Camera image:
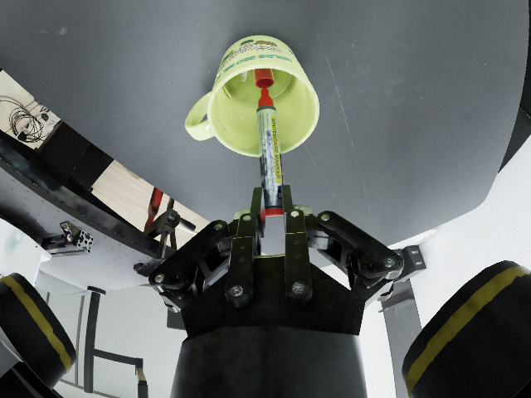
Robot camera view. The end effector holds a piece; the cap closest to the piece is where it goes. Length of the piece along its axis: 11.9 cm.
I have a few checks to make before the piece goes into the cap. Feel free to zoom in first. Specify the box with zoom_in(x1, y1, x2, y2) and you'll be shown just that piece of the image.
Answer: zoom_in(210, 40, 310, 140)
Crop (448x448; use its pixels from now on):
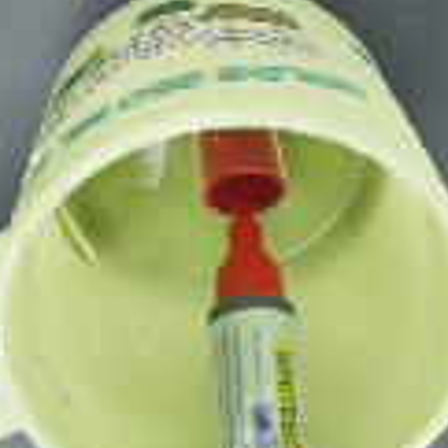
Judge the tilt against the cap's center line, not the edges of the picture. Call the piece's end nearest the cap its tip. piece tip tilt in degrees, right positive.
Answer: 3.3
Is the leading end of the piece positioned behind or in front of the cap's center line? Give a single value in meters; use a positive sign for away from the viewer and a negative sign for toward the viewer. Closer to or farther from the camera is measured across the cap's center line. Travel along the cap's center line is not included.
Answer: 0.0015
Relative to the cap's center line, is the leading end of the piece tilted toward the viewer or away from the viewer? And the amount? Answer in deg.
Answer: Away, 0.8°
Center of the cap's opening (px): (244, 193)
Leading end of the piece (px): (242, 203)
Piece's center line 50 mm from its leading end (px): (260, 419)
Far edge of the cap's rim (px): (247, 212)
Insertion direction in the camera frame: [-0.13, -0.99, 0.09]
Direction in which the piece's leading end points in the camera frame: [-0.07, -0.99, 0.10]
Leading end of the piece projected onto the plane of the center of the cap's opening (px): (241, 197)
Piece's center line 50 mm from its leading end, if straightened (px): (276, 418)
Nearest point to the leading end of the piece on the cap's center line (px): (245, 199)
